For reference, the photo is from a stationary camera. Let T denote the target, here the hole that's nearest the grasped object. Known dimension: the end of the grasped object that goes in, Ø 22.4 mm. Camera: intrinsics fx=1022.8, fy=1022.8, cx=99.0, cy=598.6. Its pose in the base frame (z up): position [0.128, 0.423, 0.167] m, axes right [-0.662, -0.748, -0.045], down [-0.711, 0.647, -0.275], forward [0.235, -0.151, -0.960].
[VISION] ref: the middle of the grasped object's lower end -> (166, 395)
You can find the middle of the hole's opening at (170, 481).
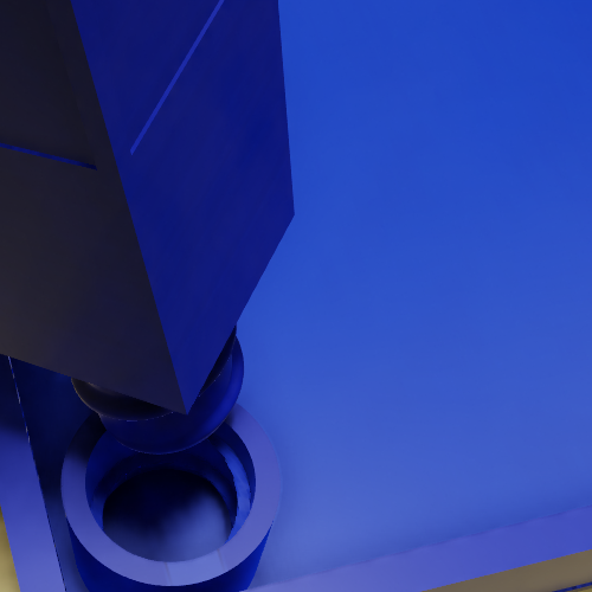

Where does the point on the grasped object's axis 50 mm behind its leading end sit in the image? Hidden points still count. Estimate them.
(82, 118)

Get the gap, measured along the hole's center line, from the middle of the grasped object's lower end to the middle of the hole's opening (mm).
4.2 mm

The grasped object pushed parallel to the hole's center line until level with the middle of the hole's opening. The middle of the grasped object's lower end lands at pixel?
(166, 408)

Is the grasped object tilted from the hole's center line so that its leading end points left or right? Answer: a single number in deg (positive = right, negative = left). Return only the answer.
+11

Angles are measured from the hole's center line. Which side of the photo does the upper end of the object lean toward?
The left.

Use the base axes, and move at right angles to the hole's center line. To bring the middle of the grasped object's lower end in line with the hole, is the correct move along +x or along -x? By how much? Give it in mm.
-x, 8.8 mm

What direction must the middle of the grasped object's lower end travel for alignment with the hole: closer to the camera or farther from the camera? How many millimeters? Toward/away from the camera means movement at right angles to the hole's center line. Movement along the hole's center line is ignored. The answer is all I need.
Closer, 11.4 mm

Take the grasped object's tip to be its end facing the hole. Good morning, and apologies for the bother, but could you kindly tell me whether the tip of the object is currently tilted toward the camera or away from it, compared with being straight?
Toward

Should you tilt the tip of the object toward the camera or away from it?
away

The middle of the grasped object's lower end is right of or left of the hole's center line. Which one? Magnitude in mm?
Left, 1.0 mm

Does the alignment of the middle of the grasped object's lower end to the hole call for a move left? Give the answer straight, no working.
No

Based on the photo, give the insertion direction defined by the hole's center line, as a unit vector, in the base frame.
[0.00, 0.00, -1.00]

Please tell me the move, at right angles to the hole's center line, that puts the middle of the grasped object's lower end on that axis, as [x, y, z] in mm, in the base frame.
[-8.8, 7.3, 0.0]
